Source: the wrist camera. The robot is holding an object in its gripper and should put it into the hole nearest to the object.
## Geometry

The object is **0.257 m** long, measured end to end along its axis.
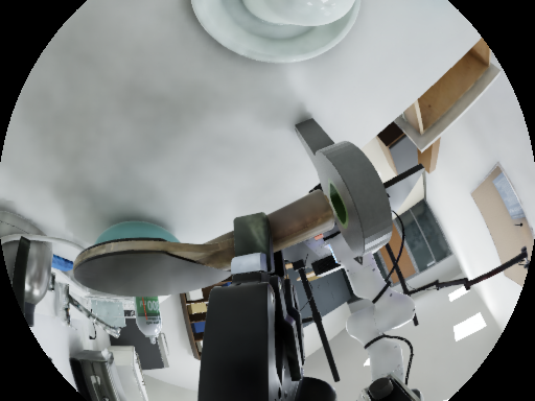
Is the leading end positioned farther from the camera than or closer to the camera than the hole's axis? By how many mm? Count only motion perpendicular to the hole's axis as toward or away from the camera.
Can't tell exactly from this view: probably between 12.0 mm closer and 5.0 mm farther. A closer look or another angle would help.
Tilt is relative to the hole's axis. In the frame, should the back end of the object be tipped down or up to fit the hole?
up
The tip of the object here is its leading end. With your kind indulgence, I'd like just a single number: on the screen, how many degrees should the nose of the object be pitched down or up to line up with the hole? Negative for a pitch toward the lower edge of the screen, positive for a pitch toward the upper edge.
-2°
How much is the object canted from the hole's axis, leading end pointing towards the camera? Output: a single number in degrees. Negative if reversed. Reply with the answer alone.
-1
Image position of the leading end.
[327, 208]
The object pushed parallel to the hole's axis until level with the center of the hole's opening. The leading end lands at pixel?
[338, 203]
